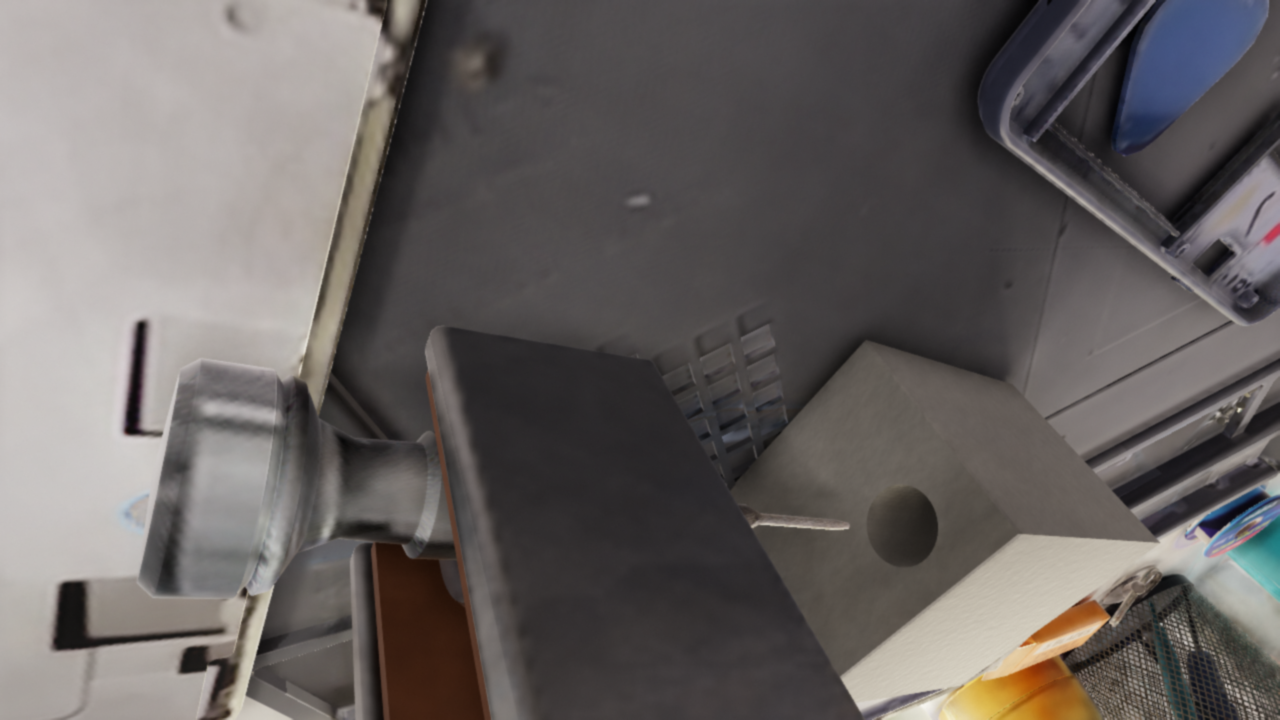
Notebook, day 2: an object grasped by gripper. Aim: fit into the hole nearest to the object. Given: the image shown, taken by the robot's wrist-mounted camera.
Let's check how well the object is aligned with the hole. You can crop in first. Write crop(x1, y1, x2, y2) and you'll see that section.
crop(740, 330, 1130, 720)
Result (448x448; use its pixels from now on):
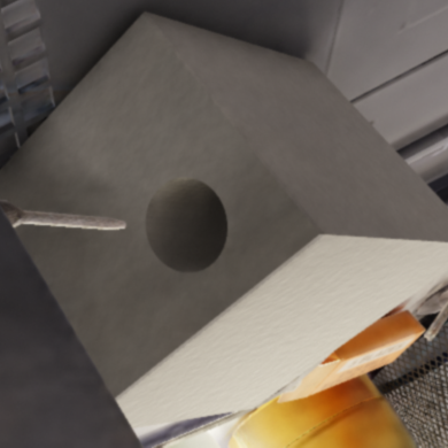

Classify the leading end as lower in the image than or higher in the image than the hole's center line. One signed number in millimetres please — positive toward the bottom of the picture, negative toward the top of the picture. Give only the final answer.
0.6

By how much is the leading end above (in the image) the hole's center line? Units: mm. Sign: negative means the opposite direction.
-0.6

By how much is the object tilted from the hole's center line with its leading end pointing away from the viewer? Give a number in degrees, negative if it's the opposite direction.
-7

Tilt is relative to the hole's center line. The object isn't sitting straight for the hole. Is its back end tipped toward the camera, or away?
Away

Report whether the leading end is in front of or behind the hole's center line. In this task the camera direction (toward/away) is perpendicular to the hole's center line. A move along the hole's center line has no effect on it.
In front
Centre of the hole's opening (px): [184, 224]
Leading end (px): [124, 224]
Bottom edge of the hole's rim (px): [184, 272]
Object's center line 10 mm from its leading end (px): [70, 220]
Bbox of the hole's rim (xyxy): [145, 177, 227, 272]
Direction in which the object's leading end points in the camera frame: [0.84, 0.17, 0.51]
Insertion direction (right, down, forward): [0.78, 0.17, 0.61]

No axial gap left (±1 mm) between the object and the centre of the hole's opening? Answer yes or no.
No
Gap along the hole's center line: 21.4 mm
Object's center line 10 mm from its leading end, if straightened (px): [76, 222]
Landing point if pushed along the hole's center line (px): [212, 230]
